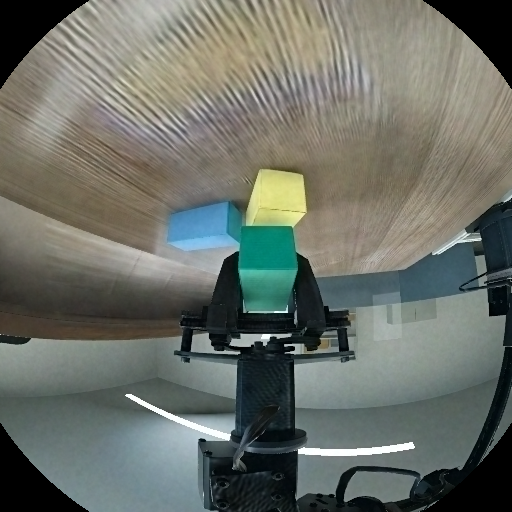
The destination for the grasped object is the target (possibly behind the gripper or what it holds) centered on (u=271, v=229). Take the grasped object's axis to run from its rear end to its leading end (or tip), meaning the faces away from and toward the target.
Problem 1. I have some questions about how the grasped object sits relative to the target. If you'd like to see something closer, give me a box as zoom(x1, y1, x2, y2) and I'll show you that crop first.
zoom(230, 170, 390, 330)
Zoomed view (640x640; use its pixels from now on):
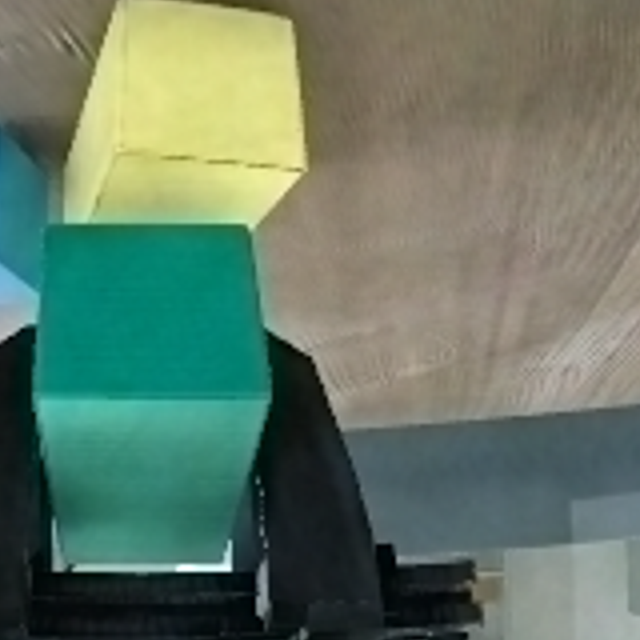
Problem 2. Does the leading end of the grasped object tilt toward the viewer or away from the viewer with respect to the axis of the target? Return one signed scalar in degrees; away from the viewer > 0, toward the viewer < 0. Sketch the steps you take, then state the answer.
If it were straight, the grasped object would be seen about 75° from end-on
It's seen about 55° from end-on
Its rear end leans 75 - 55 = 20° toward the viewer, so its leading end points away from the viewer
So: 20
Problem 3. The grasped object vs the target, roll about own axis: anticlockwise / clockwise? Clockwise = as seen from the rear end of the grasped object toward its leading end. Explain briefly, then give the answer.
Across its leading end, its midline runs from [56, 342] to [231, 343]
Matched to the target, that would run from [57, 333] to [228, 352]
So it's rolled about 11° anticlockwise
So: anticlockwise
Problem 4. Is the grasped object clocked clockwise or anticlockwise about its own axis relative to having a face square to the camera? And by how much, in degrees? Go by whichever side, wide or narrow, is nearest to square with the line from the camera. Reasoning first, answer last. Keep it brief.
Across its leading end, its midline runs from [56, 342] to [231, 343]
Square to the camera, that would run from [57, 344] to [231, 342]
So it's rolled about 1° clockwise
So: clockwise, 1°
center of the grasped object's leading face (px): [144, 343]
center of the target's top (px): [164, 239]
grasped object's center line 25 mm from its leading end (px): [145, 478]
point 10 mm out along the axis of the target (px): [165, 294]
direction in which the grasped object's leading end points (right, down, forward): [0.02, -0.82, 0.57]
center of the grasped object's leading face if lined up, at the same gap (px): [166, 339]
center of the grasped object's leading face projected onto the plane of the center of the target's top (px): [143, 243]
